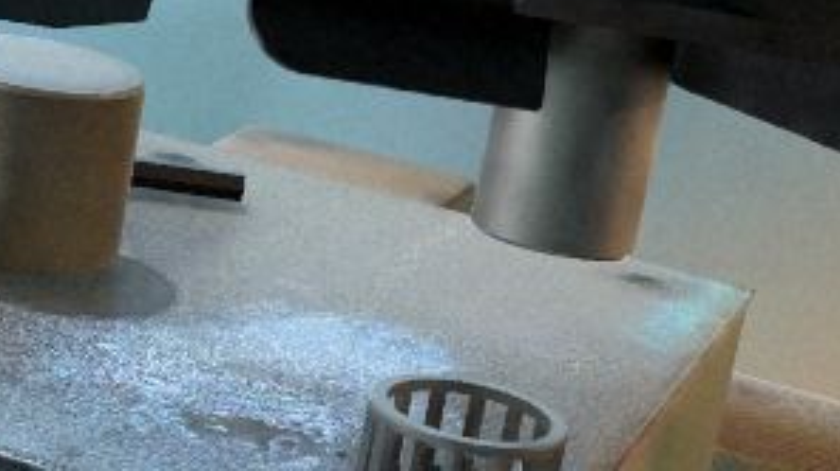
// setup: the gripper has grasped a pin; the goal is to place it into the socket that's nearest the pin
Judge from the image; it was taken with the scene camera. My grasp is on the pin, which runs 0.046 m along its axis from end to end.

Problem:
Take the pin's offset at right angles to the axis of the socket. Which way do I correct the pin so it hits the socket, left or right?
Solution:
left
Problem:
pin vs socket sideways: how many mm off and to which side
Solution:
5.6 mm, right
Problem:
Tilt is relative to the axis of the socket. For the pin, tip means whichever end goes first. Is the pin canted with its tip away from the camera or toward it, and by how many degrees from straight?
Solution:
Tip toward the camera, 3°
